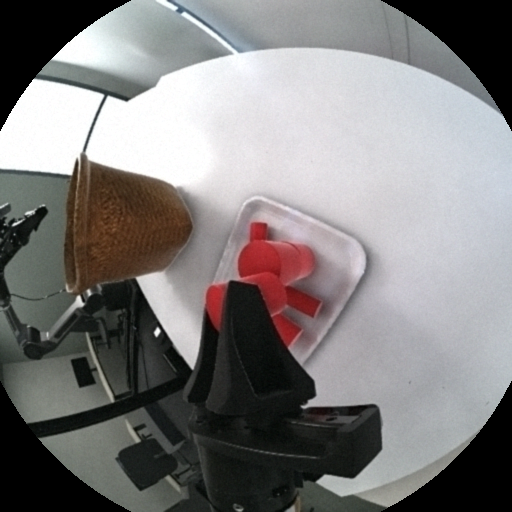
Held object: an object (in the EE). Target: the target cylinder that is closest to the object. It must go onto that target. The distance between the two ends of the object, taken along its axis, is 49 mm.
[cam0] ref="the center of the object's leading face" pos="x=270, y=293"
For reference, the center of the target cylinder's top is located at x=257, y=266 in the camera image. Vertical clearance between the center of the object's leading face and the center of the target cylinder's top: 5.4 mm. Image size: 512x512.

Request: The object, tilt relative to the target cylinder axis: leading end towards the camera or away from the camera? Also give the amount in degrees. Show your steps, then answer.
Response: Leading end at x=270, y=293
30 mm back along its center line: x=240, y=303
If it were straight, that would be at x=248, y=300
The difference has a component of 8.5 px away from the camera
At about 1.11 px/mm, that's 8.5 / 1.11 = 7.7 mm
Its back end leans asin(7.7 / 30) = 15° that way, so its leading end points towards the camera
Final answer: towards, 15°
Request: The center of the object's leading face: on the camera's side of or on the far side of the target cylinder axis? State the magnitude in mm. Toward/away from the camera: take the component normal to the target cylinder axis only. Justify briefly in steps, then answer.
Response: Leading end at x=270, y=293, target cylinder at x=257, y=266
Gap along the axis ≈ 5.4 mm
Pushed straight on, it lands at x=273, y=292
Its miss has a component of 10.2 px towards the camera
Scale that way ≈ 1.0 px/mm
Offset = 10.2 / 1.0 = 10.2 mm
Final answer: camera's side, 10.2 mm
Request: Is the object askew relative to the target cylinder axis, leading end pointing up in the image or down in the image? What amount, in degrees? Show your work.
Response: Leading end at x=270, y=293
30 mm back along its center line: x=240, y=303
If it were straight, that would be at x=248, y=300
The difference has a component of 2.0 px down in the image
At about 1.42 px/mm, that's 2.0 / 1.42 = 1.4 mm
Its back end leans asin(1.4 / 30) = 3° that way, so its leading end points up in the image
Final answer: up, 3°
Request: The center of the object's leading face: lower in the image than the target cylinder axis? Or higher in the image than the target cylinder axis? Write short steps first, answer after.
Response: Leading end at x=270, y=293, target cylinder at x=257, y=266
Gap along the axis ≈ 5.4 mm
Pushed straight on, it lands at x=273, y=292
Its miss has a component of 28.7 px down in the image
Scale that way ≈ 1.18 px/mm
Offset = 28.7 / 1.18 = 24.3 mm
Final answer: lower
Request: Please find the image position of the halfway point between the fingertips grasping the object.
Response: x=231, y=299
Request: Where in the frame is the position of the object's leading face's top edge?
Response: x=264, y=272
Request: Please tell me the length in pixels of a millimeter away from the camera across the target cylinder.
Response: 1.0
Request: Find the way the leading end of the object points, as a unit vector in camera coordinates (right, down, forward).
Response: [0.74, -0.12, 0.67]
